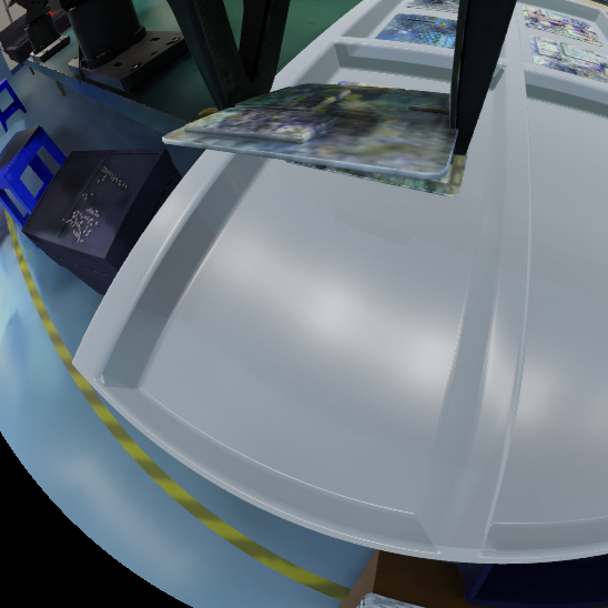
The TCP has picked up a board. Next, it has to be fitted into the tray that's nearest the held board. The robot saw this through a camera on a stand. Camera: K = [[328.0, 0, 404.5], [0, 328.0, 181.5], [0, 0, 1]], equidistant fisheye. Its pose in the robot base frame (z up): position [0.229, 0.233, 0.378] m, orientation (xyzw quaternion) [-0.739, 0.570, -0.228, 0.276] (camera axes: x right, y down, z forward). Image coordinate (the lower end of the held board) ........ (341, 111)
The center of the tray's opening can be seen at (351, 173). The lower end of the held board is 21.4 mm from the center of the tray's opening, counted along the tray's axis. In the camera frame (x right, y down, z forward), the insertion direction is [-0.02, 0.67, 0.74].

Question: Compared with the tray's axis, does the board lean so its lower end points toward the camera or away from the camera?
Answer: Toward
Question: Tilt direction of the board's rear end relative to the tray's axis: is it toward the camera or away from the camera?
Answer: Away
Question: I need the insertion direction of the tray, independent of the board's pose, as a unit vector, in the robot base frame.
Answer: [0.00, 0.00, -1.00]
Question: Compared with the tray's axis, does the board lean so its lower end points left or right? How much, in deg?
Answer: 7° left
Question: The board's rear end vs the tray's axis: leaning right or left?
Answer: Right
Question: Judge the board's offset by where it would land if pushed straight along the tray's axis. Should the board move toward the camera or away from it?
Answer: toward
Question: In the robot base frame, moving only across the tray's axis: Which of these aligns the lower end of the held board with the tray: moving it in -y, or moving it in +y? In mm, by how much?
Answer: 0.8 mm -y
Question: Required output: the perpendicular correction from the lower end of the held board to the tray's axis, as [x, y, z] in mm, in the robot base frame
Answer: [-0.5, -0.8, 0.0]
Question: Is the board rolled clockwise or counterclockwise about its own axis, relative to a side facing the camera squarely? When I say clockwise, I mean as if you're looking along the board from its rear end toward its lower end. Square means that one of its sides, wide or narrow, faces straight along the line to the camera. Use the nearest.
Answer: Clockwise
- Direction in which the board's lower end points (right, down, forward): [-0.05, 0.90, 0.43]
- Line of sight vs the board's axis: 77°
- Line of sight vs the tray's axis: 44°
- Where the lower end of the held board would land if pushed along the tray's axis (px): (349, 171)
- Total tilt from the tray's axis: 23°
